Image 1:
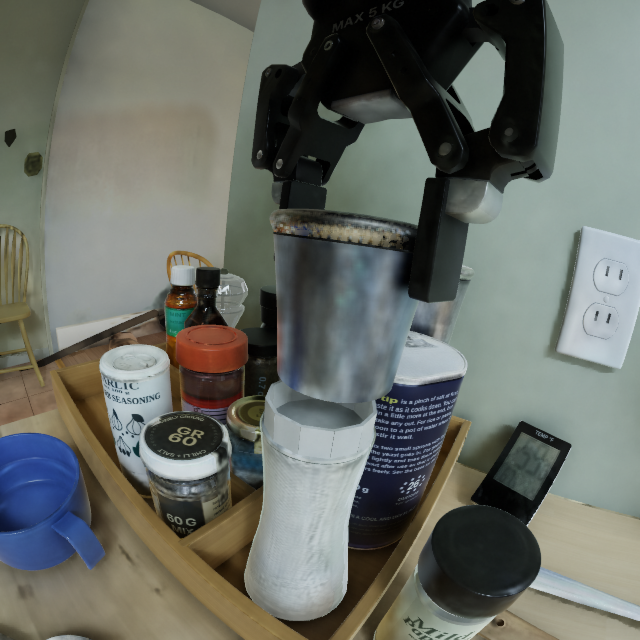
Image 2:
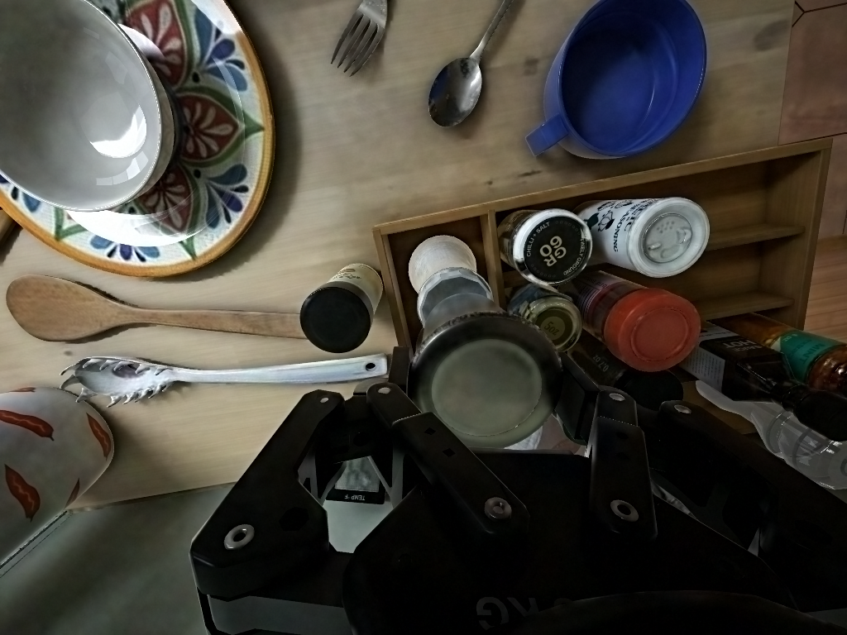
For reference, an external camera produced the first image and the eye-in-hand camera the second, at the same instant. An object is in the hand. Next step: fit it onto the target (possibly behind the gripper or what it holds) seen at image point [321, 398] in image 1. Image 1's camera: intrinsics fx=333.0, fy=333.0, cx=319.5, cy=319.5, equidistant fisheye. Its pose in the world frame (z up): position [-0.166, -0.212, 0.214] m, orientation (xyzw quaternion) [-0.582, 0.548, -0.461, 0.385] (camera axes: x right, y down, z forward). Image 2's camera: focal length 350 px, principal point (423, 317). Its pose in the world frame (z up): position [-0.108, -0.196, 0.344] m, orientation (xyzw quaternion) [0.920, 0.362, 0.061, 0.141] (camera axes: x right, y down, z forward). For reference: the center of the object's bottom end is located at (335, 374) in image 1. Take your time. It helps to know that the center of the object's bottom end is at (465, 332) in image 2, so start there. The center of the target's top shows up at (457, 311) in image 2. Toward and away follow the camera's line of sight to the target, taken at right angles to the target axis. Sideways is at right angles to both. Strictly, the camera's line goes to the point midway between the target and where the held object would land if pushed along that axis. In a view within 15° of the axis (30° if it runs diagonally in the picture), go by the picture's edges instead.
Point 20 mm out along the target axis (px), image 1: (328, 351)
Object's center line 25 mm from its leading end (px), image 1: (343, 316)
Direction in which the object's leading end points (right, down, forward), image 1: [-0.12, 0.96, 0.26]
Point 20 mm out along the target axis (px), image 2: (461, 322)
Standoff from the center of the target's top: 5.8 mm
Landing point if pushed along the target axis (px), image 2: (464, 329)
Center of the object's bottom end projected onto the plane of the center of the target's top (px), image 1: (333, 386)
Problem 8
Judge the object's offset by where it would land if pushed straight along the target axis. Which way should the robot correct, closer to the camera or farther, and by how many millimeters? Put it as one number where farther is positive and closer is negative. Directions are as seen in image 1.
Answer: -11.3 mm
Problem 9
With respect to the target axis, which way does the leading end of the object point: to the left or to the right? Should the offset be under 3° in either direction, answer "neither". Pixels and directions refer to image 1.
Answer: neither
